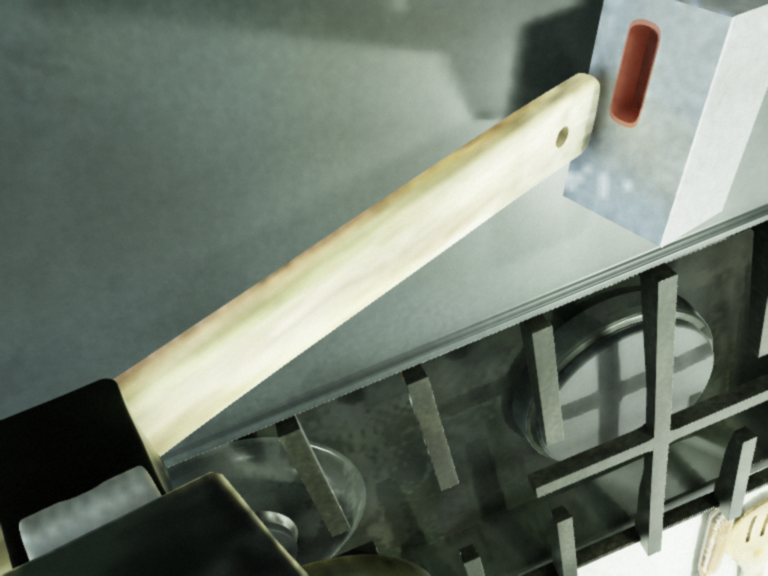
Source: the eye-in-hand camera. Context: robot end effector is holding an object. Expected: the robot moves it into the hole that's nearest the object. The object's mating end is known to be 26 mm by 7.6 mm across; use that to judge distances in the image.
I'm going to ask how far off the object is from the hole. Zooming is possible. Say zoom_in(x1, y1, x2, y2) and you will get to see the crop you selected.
zoom_in(320, 0, 760, 440)
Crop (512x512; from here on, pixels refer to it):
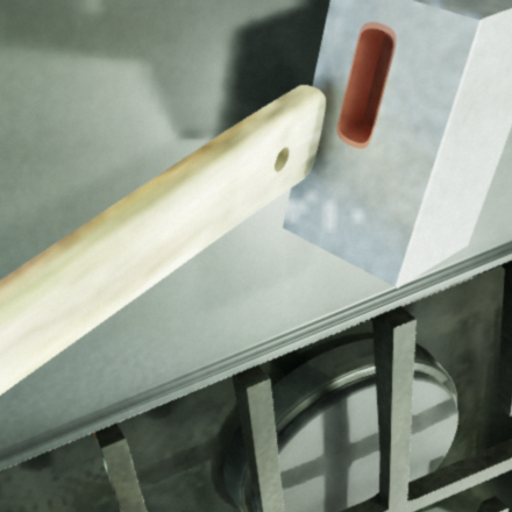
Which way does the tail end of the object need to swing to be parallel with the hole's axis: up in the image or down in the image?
up
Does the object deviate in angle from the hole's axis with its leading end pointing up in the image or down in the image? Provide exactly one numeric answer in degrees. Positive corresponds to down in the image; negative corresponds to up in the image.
-8
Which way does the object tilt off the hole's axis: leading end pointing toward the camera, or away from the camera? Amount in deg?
away, 6°
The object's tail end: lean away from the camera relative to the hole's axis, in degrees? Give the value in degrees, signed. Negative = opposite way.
-6
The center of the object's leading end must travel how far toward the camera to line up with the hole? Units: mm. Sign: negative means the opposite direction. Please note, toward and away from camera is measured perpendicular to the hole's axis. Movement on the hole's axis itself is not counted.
17.4
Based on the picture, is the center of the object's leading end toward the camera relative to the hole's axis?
no
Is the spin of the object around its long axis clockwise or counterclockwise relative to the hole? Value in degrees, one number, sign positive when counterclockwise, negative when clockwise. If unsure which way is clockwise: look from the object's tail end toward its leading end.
-1
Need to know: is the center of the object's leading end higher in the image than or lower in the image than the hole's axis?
lower
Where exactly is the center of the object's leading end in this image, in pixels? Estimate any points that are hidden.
[310, 127]
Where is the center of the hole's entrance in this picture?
[365, 87]
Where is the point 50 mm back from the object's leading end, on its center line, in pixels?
[202, 206]
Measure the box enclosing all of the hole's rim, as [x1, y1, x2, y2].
[340, 28, 392, 142]
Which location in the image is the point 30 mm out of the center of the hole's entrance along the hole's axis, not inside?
[285, 118]
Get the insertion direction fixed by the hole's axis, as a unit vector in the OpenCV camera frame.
[0.76, -0.38, 0.52]
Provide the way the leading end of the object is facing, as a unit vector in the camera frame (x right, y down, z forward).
[0.64, -0.49, 0.58]
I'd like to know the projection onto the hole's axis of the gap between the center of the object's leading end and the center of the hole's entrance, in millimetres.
2.0 mm
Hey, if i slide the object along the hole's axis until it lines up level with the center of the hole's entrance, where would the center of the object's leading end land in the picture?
[315, 125]
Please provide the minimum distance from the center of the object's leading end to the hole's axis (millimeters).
17.9 mm
